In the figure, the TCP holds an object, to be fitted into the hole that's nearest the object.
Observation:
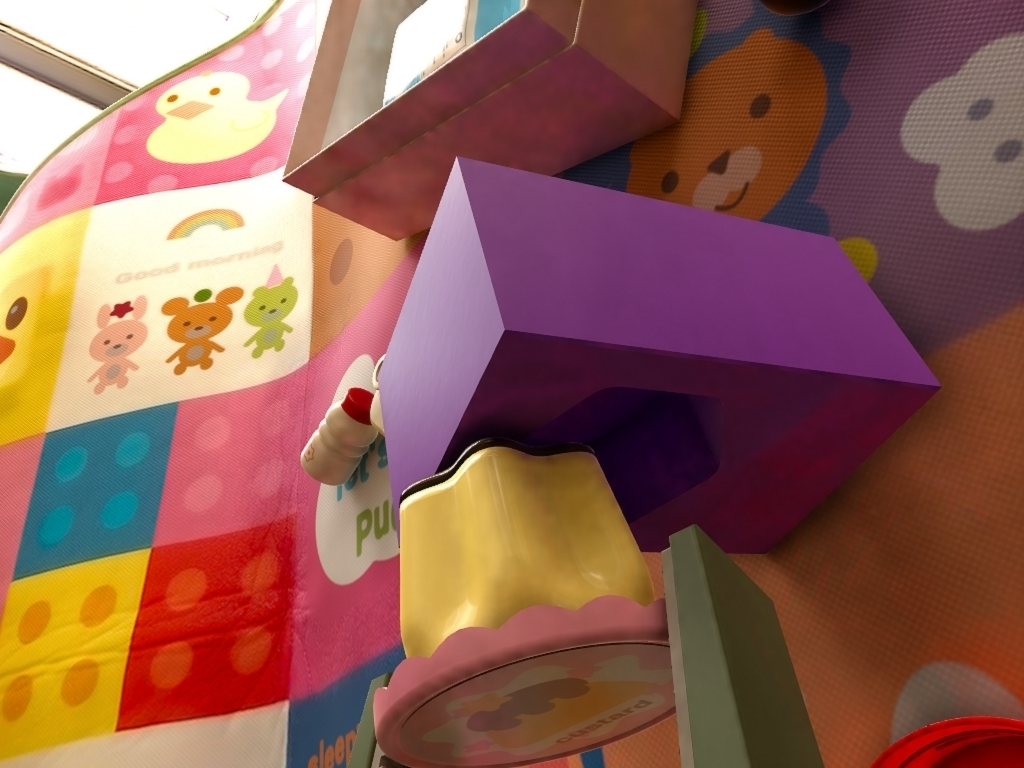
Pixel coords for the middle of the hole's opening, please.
[613, 466]

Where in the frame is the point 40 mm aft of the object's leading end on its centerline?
[549, 696]

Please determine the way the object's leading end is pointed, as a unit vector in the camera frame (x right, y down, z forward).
[-0.20, -0.75, 0.63]

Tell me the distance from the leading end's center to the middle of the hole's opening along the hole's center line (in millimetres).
2.4 mm

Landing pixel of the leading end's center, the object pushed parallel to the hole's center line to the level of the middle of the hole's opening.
[500, 483]

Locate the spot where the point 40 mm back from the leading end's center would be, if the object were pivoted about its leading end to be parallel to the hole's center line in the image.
[549, 695]

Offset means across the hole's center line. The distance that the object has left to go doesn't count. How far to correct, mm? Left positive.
-22.8 mm

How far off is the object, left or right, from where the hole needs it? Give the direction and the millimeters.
22.8 mm left

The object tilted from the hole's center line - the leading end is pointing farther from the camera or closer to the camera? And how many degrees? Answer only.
closer, 1°

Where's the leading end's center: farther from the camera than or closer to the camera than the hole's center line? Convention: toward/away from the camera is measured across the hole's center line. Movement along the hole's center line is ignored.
closer

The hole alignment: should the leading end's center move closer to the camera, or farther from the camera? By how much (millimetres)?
farther, 5.2 mm
